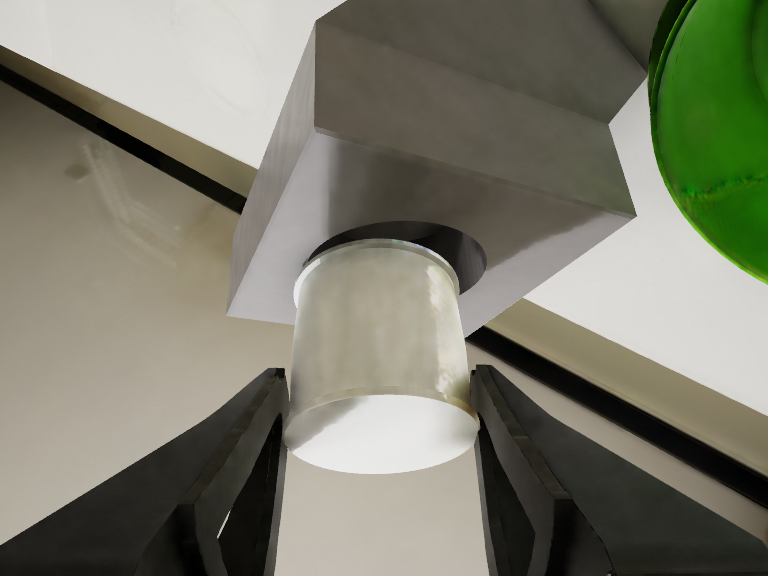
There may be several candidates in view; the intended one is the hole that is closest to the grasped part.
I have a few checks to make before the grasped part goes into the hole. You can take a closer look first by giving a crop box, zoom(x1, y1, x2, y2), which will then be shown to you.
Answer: zoom(110, 140, 510, 540)
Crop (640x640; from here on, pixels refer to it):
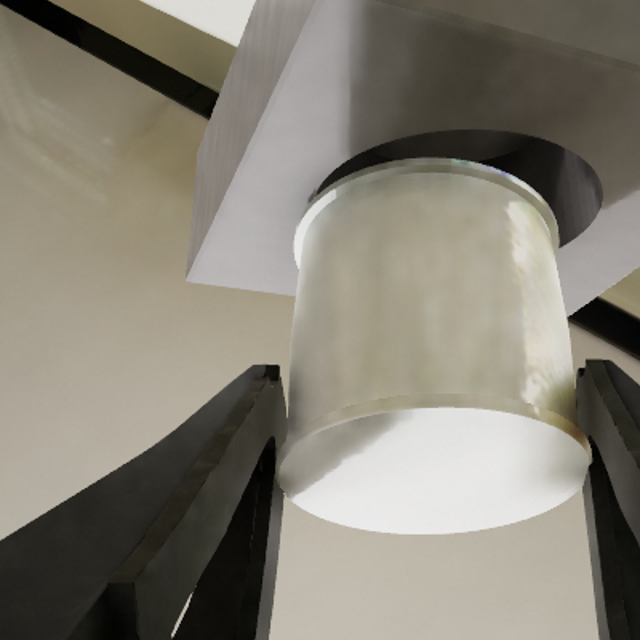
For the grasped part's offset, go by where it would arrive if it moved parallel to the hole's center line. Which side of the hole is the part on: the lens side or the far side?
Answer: the far side
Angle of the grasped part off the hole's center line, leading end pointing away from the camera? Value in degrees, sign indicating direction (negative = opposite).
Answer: 10
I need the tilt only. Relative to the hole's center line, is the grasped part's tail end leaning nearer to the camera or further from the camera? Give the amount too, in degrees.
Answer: Nearer, 10 deg
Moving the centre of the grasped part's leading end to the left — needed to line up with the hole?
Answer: No
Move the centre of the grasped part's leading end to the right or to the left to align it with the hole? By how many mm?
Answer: Right, 6.1 mm
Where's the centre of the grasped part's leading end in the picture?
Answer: (426, 245)
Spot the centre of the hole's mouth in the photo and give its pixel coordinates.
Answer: (457, 212)
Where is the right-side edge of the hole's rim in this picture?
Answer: (601, 204)
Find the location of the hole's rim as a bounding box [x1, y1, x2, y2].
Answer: [312, 129, 603, 274]
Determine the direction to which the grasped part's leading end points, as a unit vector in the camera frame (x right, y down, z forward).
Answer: [-0.03, -0.79, 0.62]
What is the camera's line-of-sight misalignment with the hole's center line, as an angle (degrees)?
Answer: 61 deg
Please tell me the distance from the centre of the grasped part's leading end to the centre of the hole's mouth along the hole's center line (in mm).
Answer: 4.4 mm
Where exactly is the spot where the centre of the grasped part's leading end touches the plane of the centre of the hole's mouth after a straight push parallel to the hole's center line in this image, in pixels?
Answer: (425, 224)
